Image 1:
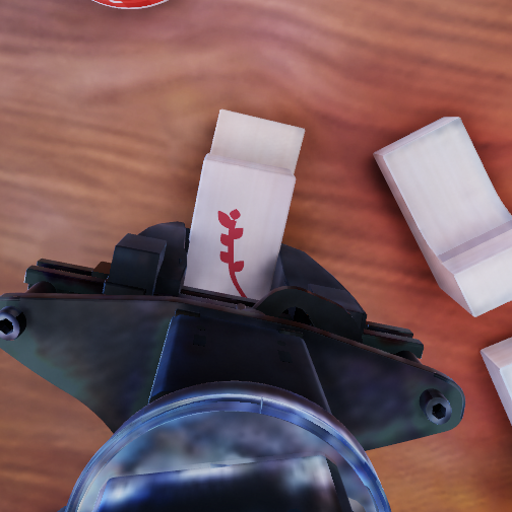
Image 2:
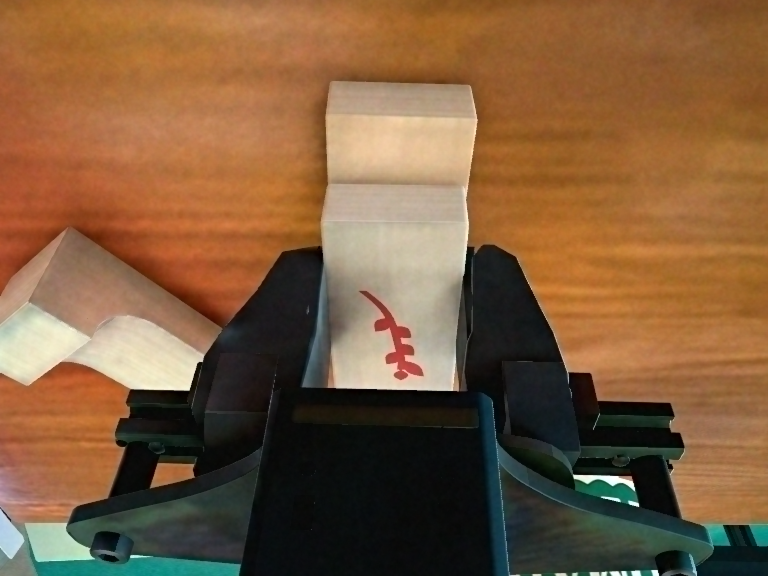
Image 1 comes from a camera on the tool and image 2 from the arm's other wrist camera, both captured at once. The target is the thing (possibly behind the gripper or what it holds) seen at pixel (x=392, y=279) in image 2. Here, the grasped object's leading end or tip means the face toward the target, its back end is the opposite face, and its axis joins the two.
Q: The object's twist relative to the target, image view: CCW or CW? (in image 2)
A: CCW
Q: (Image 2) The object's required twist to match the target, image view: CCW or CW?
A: CW
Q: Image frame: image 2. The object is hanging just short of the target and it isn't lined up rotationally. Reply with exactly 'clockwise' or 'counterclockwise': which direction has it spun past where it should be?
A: counterclockwise
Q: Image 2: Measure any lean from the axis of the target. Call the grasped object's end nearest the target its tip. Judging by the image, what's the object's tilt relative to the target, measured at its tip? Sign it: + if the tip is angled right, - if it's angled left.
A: 2°
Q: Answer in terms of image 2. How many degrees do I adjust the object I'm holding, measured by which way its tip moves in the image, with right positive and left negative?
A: -2°
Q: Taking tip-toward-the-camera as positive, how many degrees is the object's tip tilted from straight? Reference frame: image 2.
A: -3 degrees
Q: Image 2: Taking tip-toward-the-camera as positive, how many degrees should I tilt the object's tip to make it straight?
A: 3 degrees
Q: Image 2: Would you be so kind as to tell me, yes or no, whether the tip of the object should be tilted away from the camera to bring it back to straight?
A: No
